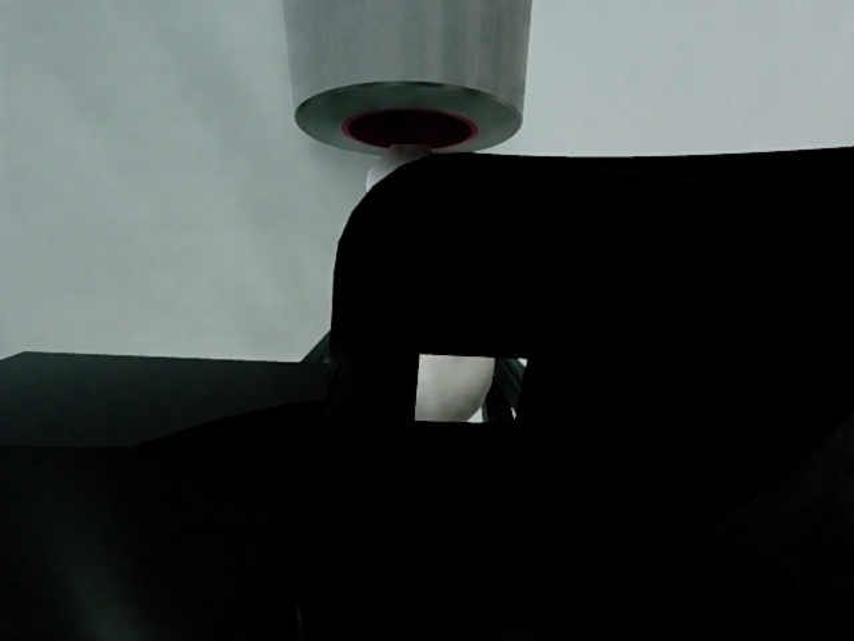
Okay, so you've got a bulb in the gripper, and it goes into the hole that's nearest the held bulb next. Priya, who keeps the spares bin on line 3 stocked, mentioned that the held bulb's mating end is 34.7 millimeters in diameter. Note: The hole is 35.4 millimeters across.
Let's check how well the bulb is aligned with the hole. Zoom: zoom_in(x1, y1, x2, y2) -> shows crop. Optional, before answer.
zoom_in(280, 0, 570, 290)
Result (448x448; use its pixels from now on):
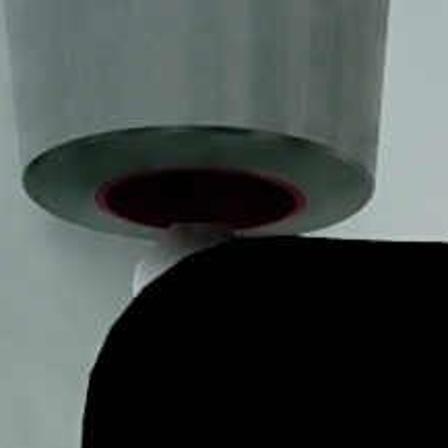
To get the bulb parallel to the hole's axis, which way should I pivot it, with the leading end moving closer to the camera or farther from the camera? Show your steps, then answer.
If it were straight, the bulb would be seen about 76° from end-on
It's seen about 91° from end-on
Its back end leans 91 - 76 = 15° farther from the camera, so its leading end points closer to the camera
So: Farther
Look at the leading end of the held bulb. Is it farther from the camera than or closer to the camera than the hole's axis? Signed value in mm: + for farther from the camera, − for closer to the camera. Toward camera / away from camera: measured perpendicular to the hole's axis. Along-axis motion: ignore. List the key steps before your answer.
Leading end at (200, 222), hole at (201, 206)
Gap along the axis ≈ 3.6 mm
Pushed straight in, it lands at (199, 200)
Its miss has a component of 6.4 px closer to the camera
Scale that way ≈ 1.68 px/mm
Offset = 6.4 / 1.68 = 3.8 mm
So: -3.8
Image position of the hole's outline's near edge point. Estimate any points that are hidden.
(201, 171)
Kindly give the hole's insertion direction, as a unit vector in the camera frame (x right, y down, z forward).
[0.00, -0.96, -0.29]
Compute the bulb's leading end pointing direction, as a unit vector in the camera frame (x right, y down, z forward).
[0.01, -0.86, -0.51]
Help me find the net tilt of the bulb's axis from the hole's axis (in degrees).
14°
